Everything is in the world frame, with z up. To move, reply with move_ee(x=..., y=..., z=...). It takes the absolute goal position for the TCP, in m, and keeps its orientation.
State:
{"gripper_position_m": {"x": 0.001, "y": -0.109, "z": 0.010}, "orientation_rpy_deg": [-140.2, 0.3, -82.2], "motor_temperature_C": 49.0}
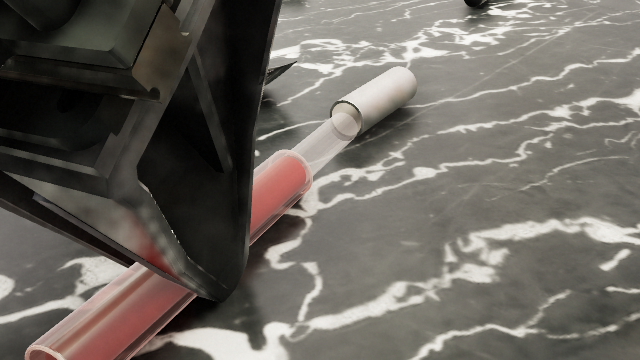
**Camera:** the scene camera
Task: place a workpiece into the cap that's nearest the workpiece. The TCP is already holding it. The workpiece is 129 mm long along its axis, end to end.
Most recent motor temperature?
49.0 C
